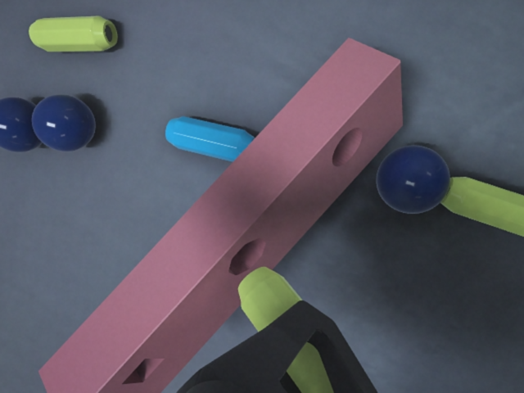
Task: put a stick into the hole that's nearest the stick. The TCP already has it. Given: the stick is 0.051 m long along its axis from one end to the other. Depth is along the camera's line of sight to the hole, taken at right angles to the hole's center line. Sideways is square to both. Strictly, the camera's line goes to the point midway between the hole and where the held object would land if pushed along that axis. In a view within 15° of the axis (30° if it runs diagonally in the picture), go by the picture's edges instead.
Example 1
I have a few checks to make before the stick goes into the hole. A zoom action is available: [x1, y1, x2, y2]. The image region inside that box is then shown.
[110, 133, 370, 393]
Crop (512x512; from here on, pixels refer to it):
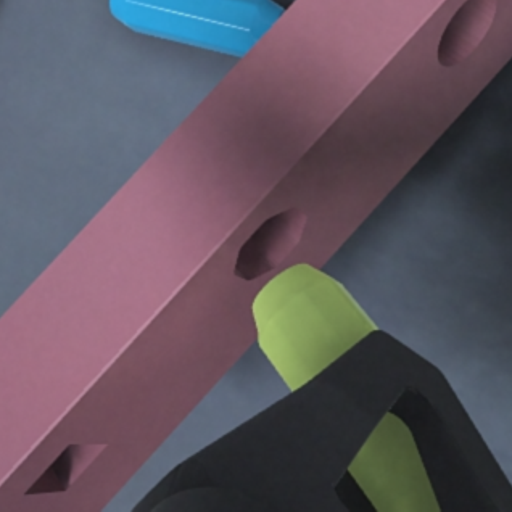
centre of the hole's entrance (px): (271, 244)
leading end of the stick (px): (280, 287)
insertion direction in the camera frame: [-0.65, -0.56, 0.52]
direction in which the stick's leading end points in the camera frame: [-0.59, -0.64, 0.49]
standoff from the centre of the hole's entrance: 12 mm
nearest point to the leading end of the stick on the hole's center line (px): (309, 284)
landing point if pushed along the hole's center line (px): (241, 245)

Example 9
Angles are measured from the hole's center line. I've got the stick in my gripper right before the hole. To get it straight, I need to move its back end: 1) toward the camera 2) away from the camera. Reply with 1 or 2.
1

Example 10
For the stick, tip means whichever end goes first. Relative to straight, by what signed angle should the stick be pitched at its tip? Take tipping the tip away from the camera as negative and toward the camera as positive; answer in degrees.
-3°

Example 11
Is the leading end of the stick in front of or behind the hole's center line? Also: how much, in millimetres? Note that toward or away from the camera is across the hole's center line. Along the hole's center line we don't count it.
in front, 9 mm

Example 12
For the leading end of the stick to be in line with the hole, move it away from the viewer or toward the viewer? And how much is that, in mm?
away, 9 mm

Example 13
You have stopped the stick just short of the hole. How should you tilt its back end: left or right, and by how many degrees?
Right, 5°

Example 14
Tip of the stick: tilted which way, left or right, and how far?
5° to the right
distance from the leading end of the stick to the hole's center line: 10 mm
